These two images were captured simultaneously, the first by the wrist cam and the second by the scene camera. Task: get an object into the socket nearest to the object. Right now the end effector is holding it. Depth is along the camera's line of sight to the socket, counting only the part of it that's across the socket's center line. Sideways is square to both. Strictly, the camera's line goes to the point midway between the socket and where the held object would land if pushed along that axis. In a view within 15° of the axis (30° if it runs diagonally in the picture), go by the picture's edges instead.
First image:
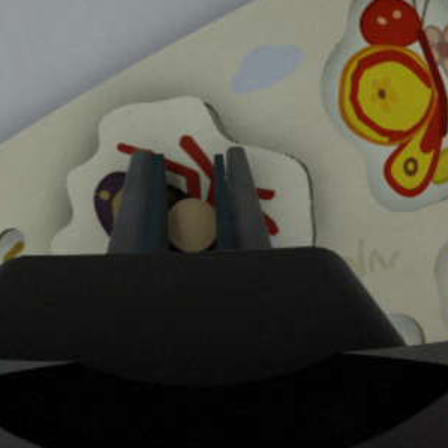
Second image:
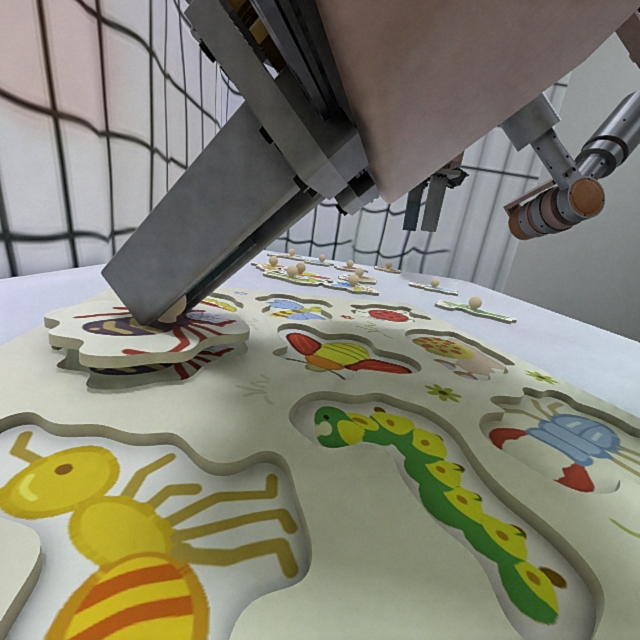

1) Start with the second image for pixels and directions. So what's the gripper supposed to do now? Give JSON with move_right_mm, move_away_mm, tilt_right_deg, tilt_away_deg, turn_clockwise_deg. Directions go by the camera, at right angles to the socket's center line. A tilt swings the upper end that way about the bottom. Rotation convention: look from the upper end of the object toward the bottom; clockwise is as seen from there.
{"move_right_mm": 0.7, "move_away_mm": 3.7, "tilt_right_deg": -2, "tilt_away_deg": 0, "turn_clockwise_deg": 0}
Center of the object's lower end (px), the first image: [182, 223]
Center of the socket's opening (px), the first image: [196, 218]
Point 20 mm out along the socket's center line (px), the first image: [193, 211]
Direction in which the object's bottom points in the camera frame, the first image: [0.05, 0.09, 1.00]
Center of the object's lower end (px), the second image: [159, 329]
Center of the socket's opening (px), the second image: [161, 345]
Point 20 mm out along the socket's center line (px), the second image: [161, 294]
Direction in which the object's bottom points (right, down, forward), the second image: [-0.17, 0.95, 0.26]
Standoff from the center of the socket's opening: 8 mm
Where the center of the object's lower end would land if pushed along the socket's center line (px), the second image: [159, 349]
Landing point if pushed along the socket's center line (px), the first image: [184, 225]
